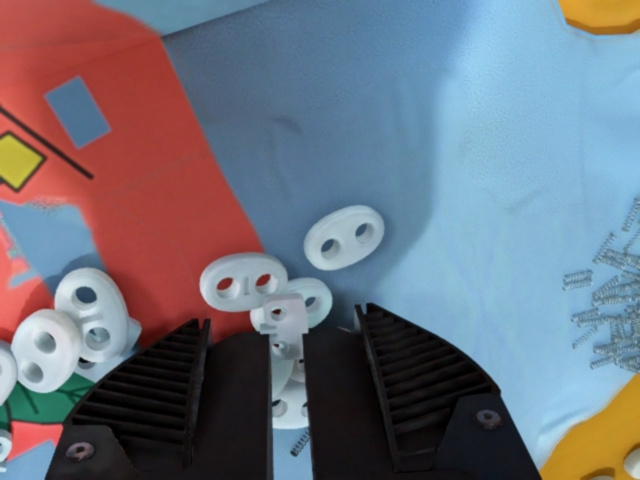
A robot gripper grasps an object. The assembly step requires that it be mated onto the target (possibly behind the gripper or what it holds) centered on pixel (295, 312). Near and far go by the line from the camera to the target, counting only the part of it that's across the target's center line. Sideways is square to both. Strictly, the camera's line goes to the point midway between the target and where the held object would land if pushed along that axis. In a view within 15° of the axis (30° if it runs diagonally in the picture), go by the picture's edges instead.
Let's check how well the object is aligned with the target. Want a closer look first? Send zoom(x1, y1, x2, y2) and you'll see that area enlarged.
zoom(200, 210, 390, 400)
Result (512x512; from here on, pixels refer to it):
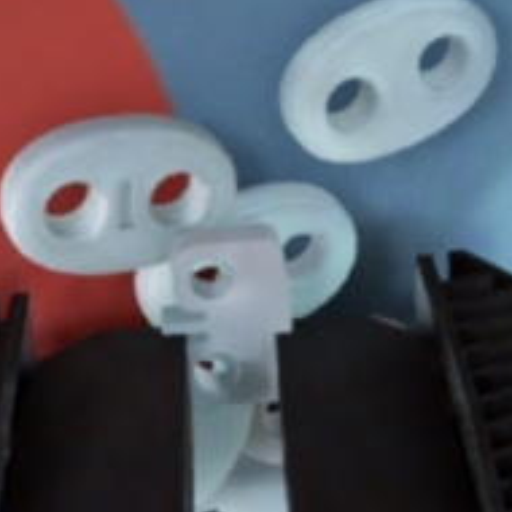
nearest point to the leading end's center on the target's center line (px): (272, 296)
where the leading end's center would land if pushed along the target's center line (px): (210, 285)
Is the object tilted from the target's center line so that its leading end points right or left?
right
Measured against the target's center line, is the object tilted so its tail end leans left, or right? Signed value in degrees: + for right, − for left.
-16
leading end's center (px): (225, 307)
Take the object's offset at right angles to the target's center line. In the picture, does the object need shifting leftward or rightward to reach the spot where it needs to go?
It needs shifting rightward.
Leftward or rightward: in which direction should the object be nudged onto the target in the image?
Rightward
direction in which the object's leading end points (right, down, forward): [-0.07, -0.42, 0.91]
